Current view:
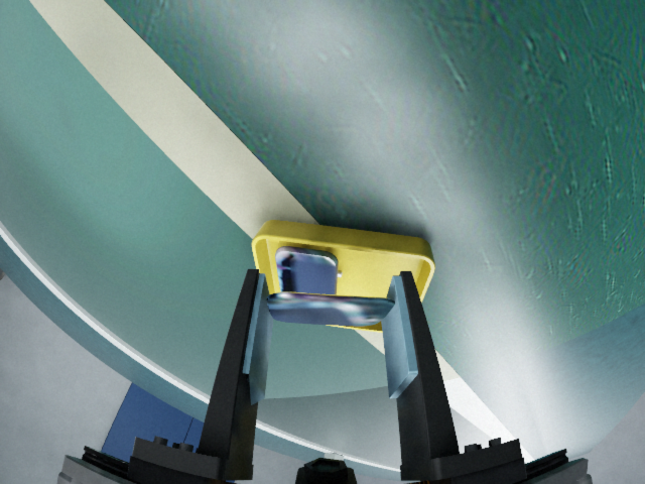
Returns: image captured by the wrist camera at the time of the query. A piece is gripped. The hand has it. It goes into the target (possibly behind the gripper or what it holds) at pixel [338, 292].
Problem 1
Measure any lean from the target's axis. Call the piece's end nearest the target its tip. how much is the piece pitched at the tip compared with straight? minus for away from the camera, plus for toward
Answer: +19°

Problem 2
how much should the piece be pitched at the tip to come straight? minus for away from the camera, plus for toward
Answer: -19°

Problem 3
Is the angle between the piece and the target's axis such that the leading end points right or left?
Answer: Left

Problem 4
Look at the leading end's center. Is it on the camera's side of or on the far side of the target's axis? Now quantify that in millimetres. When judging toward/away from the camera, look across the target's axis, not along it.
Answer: 32.5 mm to the camera's side

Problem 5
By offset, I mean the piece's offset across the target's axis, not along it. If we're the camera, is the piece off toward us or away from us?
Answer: toward us

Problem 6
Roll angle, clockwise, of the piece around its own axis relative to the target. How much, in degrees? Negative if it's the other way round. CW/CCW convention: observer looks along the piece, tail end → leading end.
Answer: 7

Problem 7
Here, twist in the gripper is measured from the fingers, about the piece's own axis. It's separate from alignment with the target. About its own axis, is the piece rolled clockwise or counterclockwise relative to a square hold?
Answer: Clockwise

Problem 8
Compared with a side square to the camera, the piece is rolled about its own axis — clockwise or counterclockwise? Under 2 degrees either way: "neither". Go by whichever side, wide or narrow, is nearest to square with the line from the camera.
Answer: Clockwise

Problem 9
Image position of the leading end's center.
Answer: (329, 309)

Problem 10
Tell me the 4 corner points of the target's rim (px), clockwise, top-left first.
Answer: (253, 236), (434, 259), (404, 333), (269, 313)

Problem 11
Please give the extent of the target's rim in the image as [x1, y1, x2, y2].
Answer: [253, 236, 434, 333]

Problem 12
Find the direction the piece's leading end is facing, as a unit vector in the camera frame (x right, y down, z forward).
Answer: [0.03, -0.87, 0.49]

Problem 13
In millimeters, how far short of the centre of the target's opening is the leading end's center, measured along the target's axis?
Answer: 35.3 mm

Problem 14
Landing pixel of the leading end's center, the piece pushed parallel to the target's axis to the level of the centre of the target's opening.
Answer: (341, 248)
